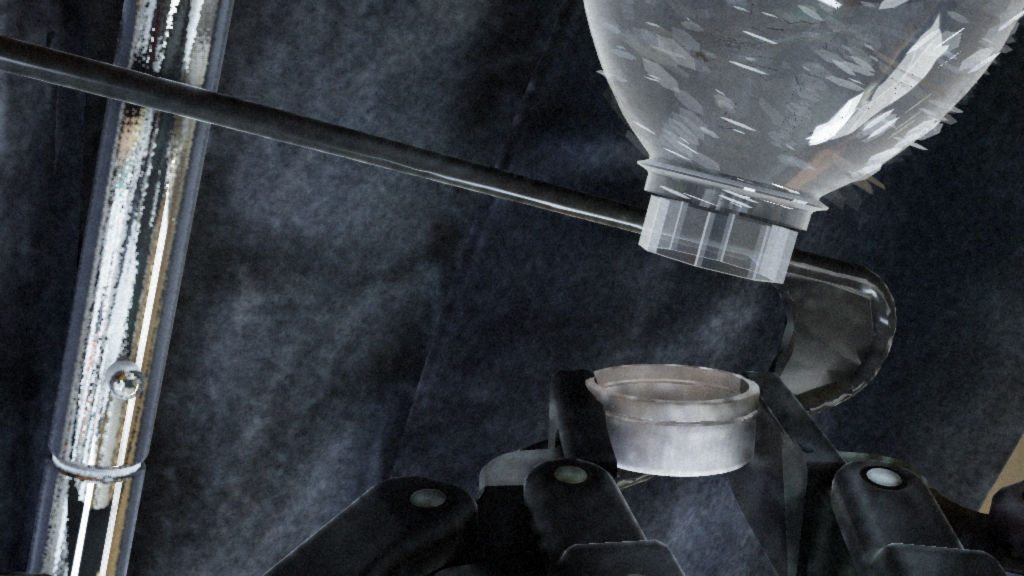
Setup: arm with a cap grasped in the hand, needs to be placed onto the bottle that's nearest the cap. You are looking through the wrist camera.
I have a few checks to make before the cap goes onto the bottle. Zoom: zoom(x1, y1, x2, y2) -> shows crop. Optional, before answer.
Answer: zoom(530, 190, 880, 540)
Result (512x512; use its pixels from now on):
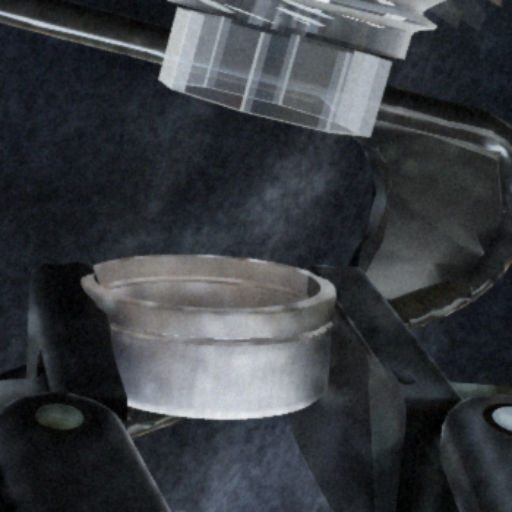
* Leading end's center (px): (206, 280)
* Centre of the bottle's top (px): (262, 107)
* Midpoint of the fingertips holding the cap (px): (188, 340)
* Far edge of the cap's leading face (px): (212, 254)
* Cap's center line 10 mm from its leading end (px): (203, 366)
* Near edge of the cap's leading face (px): (198, 311)
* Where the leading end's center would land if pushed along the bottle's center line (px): (255, 102)
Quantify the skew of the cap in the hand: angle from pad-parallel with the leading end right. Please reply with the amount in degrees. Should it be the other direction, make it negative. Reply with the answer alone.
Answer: -1
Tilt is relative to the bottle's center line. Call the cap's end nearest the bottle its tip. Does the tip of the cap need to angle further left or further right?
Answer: Further right
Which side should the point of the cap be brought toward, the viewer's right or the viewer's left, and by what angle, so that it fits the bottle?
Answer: The viewer's right, 13°
